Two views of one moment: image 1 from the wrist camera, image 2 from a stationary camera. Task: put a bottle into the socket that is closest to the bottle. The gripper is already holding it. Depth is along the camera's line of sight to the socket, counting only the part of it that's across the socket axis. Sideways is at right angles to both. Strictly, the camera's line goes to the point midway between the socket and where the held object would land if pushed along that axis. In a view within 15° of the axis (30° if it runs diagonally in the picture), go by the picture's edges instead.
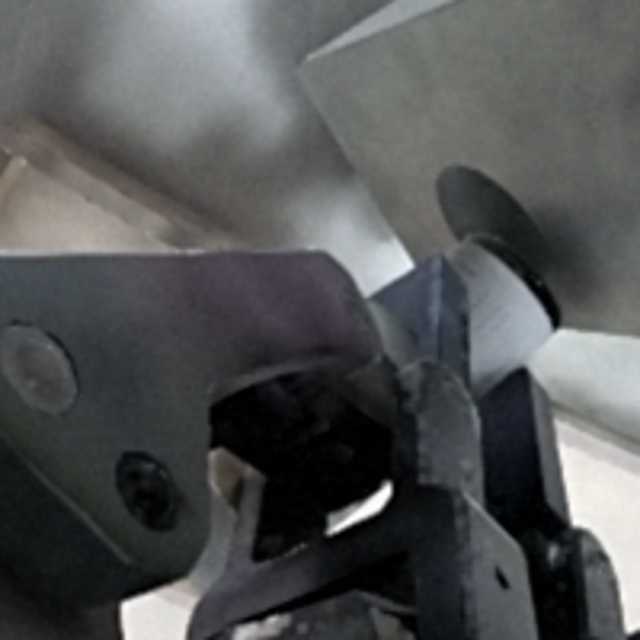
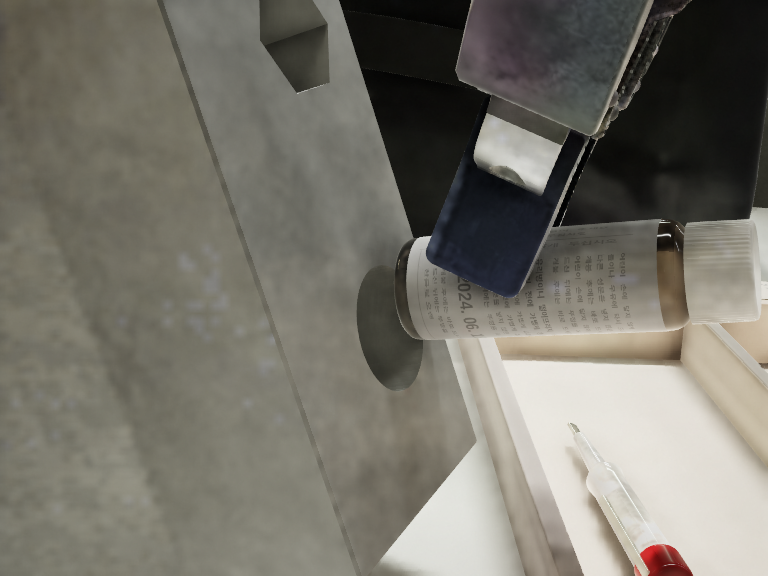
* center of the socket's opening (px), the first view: (491, 230)
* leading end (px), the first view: (519, 277)
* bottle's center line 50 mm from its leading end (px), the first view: (305, 464)
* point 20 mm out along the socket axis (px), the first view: (413, 296)
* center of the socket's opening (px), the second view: (391, 327)
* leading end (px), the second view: (410, 289)
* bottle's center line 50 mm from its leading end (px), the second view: (626, 276)
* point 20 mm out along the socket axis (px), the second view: (468, 314)
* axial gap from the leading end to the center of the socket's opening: 3.3 mm
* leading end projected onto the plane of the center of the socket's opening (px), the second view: (398, 291)
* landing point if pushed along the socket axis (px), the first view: (531, 266)
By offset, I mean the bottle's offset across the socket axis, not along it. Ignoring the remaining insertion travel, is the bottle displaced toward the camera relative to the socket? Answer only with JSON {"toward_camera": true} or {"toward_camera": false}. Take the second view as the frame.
{"toward_camera": false}
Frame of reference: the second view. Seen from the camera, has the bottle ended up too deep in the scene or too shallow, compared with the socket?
Too deep
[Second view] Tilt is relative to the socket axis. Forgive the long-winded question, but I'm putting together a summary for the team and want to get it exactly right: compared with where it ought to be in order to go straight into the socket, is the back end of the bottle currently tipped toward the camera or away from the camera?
Away
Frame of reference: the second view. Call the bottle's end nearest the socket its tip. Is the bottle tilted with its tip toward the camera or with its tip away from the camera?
It's tilted 7.2° with its tip toward the camera.
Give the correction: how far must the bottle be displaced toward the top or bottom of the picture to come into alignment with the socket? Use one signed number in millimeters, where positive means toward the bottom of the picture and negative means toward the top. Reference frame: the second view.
+8.0 mm
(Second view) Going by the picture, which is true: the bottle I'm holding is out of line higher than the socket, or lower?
higher
